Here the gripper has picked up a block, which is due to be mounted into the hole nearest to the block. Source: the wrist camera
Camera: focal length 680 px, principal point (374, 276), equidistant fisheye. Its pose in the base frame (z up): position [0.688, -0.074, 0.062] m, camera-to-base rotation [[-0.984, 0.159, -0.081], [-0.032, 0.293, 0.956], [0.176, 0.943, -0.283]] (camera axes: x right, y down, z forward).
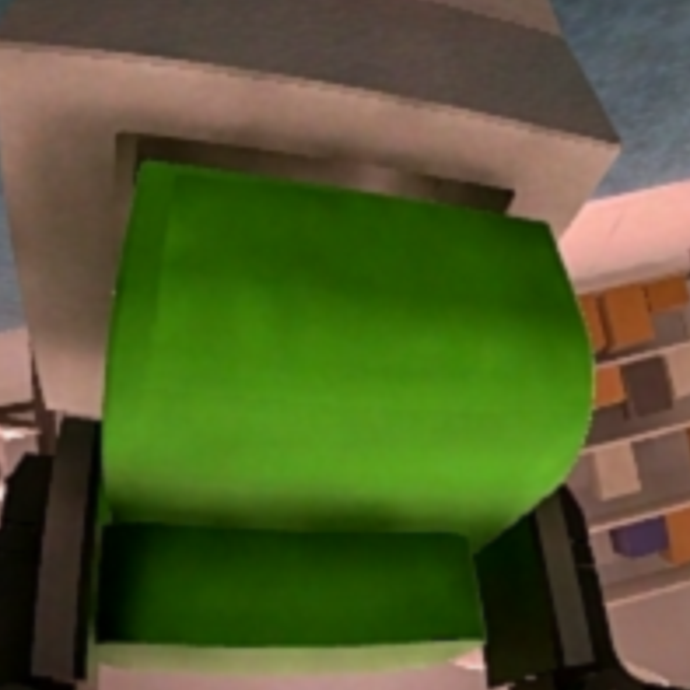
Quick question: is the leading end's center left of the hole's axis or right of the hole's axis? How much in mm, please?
right, 4 mm
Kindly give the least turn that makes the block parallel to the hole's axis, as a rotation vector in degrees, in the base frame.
[-2, 0, 0]
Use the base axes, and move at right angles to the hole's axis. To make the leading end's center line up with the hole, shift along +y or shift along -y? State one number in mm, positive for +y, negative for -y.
3
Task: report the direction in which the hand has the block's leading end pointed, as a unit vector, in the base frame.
[-0.07, 0.40, -0.91]
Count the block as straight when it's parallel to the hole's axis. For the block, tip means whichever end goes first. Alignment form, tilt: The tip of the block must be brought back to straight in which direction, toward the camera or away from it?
The tip must be brought back 1.8° toward the camera.
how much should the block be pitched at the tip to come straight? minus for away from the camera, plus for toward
+1.8°
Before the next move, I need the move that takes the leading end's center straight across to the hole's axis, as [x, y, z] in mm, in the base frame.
[4.6, 3.4, 1.0]
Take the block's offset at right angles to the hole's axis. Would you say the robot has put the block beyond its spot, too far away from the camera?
No
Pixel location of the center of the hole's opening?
(286, 292)
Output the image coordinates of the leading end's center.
(311, 324)
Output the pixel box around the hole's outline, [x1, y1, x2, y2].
[115, 130, 518, 391]
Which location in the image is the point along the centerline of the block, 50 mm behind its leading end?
(331, 618)
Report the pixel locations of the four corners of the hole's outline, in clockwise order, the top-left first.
(115, 130), (518, 190), (395, 391), (116, 367)
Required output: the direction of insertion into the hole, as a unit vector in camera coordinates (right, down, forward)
[-0.09, -0.78, 0.62]
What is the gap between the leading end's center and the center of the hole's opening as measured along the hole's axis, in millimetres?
10 mm
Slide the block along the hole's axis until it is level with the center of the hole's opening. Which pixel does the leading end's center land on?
(309, 278)
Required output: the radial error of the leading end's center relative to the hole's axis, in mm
6 mm
